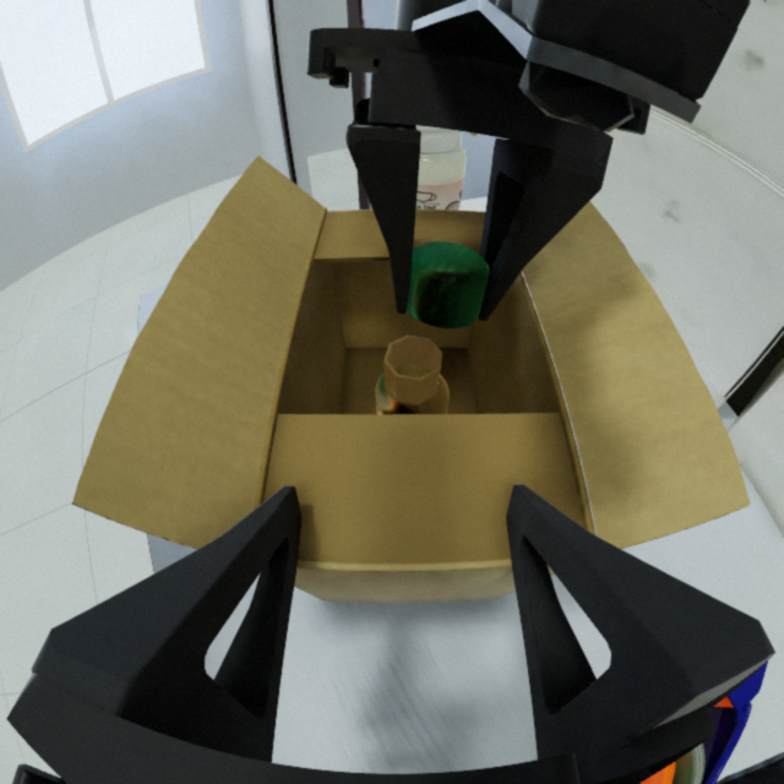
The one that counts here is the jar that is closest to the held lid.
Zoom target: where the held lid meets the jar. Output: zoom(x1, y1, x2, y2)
zoom(330, 220, 520, 410)
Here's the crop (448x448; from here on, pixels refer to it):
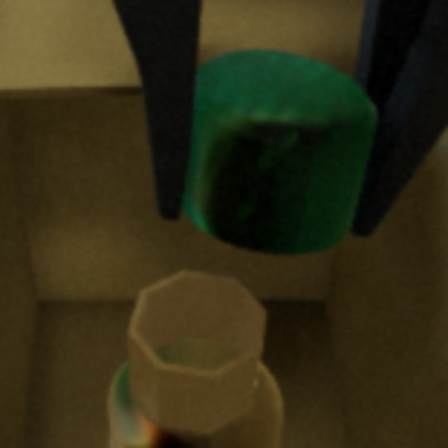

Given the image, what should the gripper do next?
Tilt the held lid's rear end 4° left and 7° toward the camera, pivoting on its leading end. Move the held lid 10 mm left and 11 mm toward the camera. Then push it straight on.
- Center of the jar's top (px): [198, 320]
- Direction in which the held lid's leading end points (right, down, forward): [-0.08, 0.66, 0.75]
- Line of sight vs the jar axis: 41°
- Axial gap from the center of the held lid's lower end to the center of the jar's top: 22 mm
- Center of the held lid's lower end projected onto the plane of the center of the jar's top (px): [255, 284]
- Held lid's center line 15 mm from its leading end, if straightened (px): [272, 133]
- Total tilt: 8°
